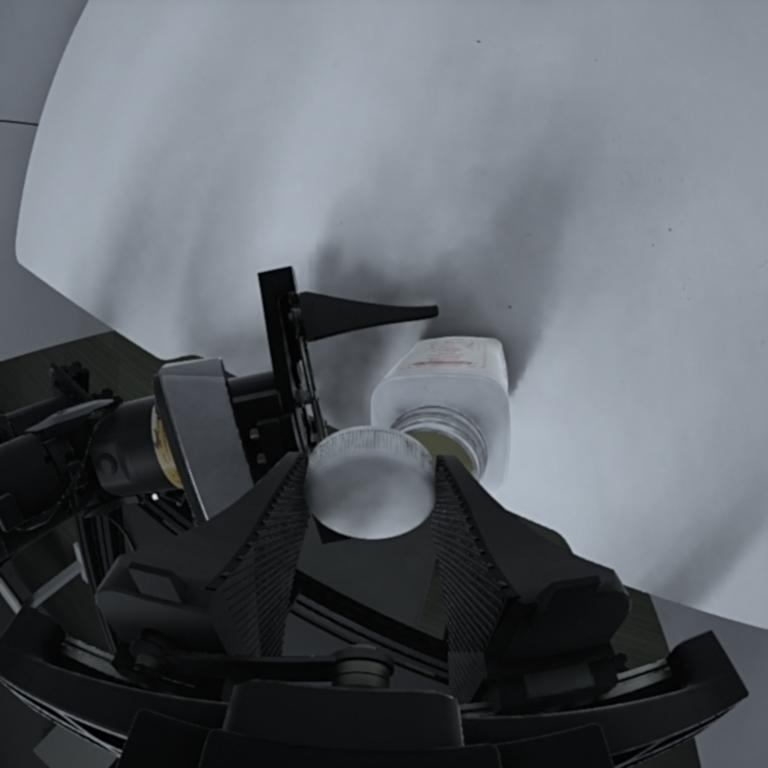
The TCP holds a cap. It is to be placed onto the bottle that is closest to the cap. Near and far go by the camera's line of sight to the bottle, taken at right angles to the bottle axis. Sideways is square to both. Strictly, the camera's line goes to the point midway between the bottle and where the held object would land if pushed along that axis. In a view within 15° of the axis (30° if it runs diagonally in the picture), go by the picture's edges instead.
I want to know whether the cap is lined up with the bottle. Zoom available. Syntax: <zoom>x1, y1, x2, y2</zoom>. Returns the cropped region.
<zoom>210, 320, 520, 630</zoom>
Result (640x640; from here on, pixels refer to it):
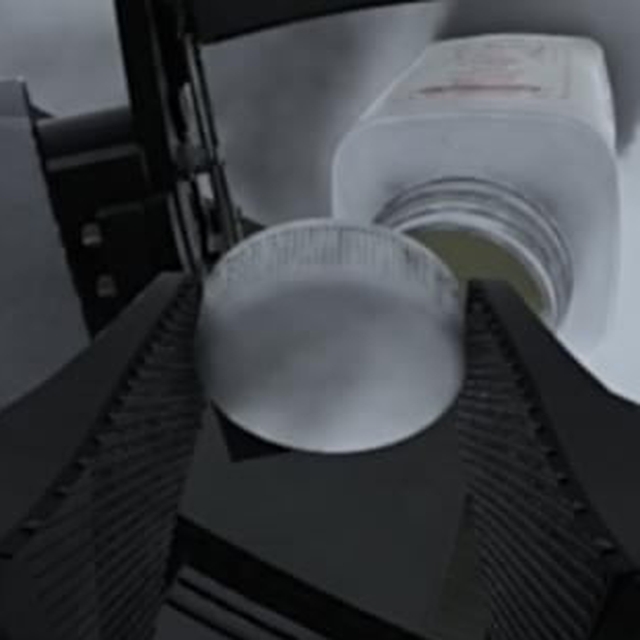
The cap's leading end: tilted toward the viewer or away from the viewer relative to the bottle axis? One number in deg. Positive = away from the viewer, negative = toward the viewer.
-9
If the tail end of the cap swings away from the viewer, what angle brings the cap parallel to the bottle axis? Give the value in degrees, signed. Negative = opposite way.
-9
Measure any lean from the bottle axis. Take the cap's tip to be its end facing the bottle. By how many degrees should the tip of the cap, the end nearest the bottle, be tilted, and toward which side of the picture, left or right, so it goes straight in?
19° to the right
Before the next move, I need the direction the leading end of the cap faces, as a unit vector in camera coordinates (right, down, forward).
[0.00, -0.52, 0.85]
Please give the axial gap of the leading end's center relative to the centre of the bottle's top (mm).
16
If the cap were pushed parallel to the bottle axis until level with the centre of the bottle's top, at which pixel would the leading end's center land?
[361, 274]
